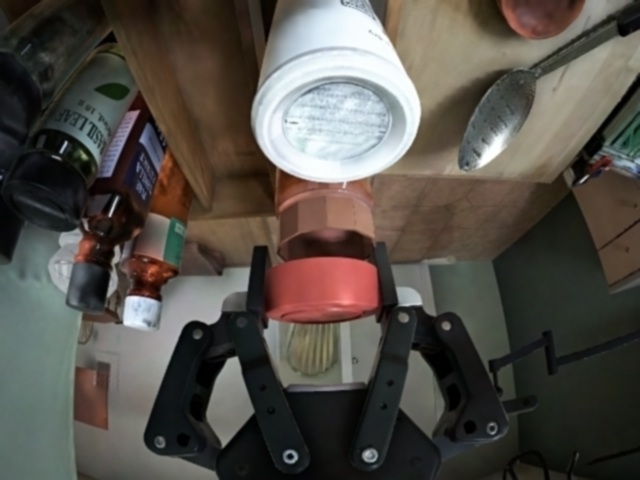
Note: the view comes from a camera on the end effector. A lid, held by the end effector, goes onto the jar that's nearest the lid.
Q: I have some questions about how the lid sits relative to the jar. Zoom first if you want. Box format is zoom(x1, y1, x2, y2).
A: zoom(190, 140, 400, 350)
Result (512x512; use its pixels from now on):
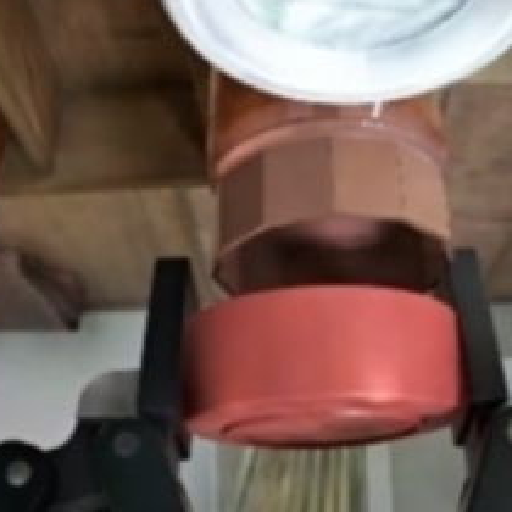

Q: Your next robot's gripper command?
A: Swing the lid's rear end 2 degrees to the near side, pivoting on its leading end. Move the lid 3.7 mm right and 4.6 mm to the near side. Then guide it straight on.

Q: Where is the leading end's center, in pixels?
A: (318, 333)

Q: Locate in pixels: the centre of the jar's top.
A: (334, 272)

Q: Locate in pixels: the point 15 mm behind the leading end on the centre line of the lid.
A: (322, 406)

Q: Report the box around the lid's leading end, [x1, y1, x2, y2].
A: [180, 283, 458, 368]

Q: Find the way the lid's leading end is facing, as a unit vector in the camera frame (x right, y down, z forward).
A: [-0.04, -0.91, 0.41]

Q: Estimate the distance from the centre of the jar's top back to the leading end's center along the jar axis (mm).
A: 11.4

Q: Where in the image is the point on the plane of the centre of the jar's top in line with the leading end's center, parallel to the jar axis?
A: (316, 281)
